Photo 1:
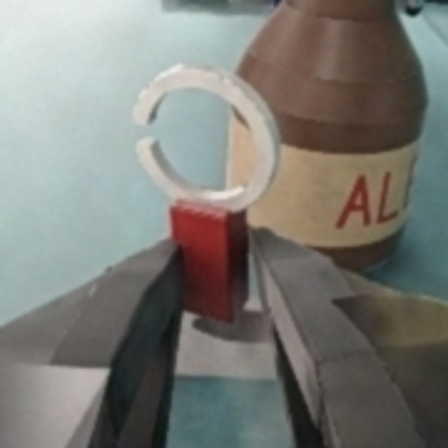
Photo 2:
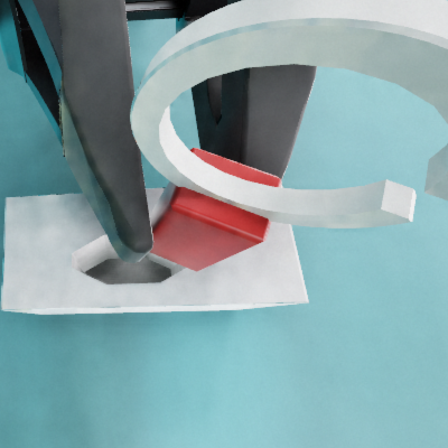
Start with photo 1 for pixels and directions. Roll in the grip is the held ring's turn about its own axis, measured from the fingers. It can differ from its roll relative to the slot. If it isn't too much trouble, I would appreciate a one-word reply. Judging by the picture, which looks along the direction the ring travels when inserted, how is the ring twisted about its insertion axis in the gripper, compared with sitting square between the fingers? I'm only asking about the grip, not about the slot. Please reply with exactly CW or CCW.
CW
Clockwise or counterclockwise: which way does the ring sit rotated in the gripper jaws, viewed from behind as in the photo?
Clockwise
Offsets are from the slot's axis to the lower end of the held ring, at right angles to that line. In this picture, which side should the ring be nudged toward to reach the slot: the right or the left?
It should be nudged toward the right.
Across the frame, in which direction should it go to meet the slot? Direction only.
right
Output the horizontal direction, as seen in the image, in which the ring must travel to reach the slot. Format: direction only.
right
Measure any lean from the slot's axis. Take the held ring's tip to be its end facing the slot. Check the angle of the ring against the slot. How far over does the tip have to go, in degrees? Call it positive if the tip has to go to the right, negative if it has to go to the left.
-5°
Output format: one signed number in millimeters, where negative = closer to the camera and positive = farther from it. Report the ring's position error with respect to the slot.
-3.2
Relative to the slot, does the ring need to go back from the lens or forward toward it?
Back from the lens, 3.2 mm.
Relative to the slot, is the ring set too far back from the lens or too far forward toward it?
Too far forward toward the lens, 3.2 mm.
